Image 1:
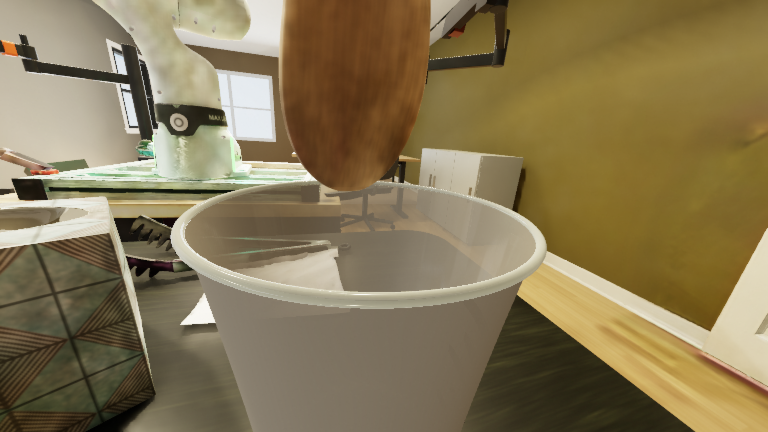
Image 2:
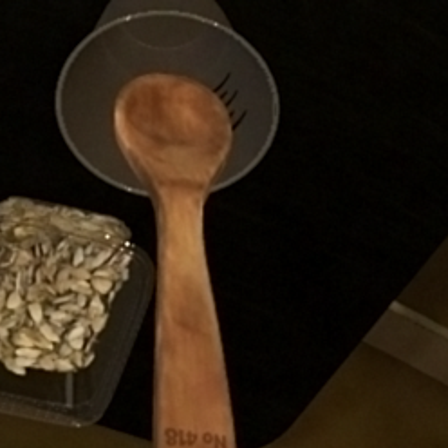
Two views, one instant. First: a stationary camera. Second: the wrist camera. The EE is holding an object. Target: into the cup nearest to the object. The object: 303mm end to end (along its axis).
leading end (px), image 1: (346, 190)
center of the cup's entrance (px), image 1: (370, 205)
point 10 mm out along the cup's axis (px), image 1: (372, 174)
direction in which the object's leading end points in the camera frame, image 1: [-0.12, 0.94, 0.33]
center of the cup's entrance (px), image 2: (167, 110)
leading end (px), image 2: (168, 79)
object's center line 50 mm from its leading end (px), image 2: (173, 129)
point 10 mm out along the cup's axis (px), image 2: (167, 118)
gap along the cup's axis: 2 mm
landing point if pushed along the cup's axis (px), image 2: (168, 78)
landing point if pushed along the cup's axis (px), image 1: (346, 194)
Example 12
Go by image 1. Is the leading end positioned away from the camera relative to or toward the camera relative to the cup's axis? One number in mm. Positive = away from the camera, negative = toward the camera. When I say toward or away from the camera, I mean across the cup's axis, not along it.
14
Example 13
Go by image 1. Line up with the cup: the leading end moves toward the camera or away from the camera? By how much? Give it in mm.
toward, 14 mm
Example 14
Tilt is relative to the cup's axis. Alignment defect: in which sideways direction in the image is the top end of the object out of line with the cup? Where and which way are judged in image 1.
Right
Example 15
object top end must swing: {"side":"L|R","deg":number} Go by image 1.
{"side":"L","deg":3.1}
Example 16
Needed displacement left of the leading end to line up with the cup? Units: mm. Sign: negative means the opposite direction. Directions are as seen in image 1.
-8
